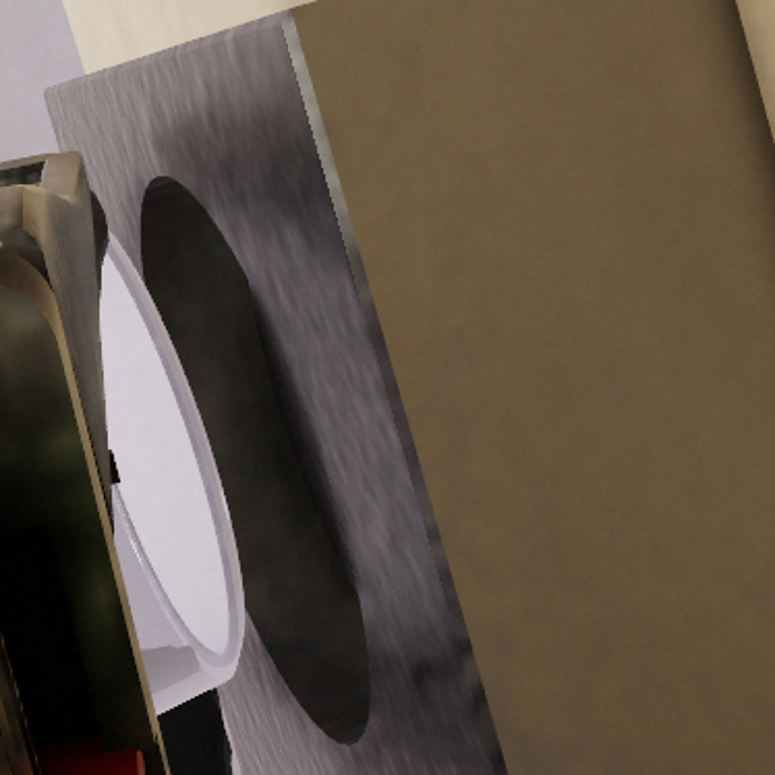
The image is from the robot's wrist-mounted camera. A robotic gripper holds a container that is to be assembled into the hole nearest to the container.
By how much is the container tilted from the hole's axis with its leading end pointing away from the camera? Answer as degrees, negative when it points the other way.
2
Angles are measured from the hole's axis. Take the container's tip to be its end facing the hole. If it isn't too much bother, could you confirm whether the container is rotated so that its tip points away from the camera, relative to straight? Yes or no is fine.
Yes
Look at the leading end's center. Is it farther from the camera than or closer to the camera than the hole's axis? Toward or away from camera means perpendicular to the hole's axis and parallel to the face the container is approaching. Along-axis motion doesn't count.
farther
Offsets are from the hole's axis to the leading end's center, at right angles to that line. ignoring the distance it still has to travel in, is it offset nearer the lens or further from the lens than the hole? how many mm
further from the lens, 21 mm
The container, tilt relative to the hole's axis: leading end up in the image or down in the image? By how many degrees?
up, 1 deg
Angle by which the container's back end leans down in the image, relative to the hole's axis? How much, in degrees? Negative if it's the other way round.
1
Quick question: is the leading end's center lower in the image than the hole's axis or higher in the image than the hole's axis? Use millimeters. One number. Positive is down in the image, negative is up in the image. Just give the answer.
-5
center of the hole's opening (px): x=242, y=456
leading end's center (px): x=150, y=433
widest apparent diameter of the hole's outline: 598 px
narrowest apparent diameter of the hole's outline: 128 px
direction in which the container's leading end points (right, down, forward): [0.93, -0.29, 0.23]
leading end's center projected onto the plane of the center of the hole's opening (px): x=187, y=420
